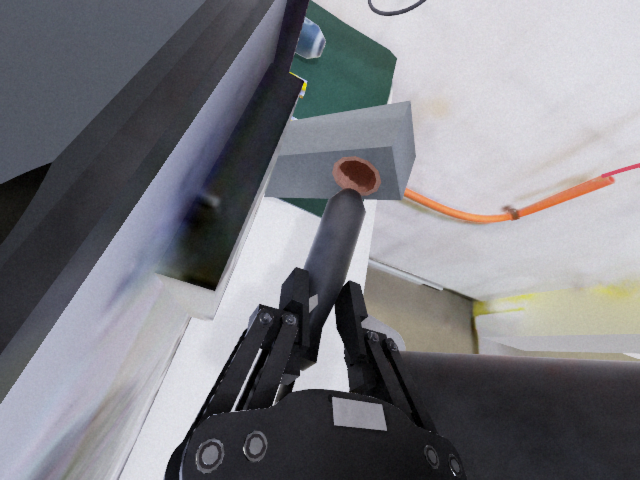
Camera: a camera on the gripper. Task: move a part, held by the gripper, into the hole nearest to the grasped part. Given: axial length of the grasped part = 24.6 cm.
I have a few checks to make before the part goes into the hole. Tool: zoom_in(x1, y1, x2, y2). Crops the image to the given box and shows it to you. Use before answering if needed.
zoom_in(250, 80, 450, 280)
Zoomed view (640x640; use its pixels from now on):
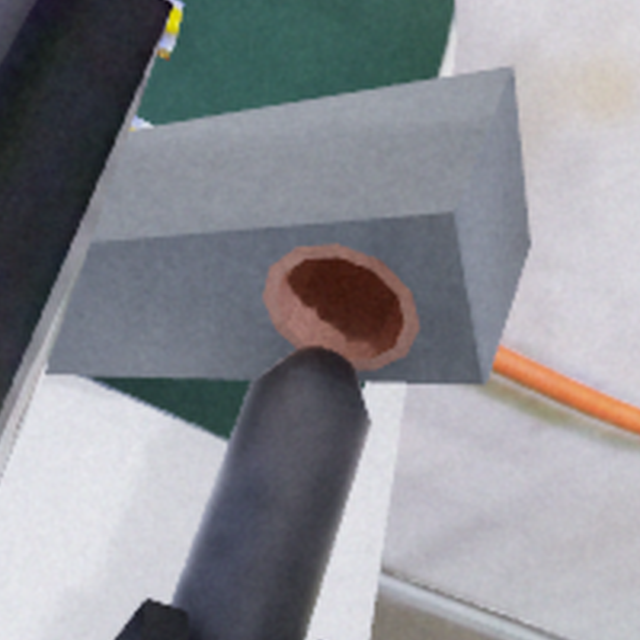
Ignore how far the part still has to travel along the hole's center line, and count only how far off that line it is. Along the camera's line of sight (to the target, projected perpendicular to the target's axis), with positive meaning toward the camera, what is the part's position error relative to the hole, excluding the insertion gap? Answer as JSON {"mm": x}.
{"mm": -9}
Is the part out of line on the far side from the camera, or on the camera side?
On the far side from the camera, 9 mm.
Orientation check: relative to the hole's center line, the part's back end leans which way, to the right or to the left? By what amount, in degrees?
Right, 5.2 degrees
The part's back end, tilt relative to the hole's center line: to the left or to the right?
Right
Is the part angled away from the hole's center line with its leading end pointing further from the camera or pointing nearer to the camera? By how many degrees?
Nearer, 3.9 degrees
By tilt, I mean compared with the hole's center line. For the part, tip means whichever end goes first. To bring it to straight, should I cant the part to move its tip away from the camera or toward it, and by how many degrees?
Tip away from the camera, 3.9°
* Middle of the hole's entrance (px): (338, 311)
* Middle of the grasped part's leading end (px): (321, 370)
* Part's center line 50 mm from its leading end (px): (242, 608)
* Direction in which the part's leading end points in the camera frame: [0.31, -0.85, 0.42]
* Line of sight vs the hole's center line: 45.5 degrees
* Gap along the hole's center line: 7 mm
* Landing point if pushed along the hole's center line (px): (332, 345)
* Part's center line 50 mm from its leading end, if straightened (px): (220, 590)
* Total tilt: 6.5 degrees
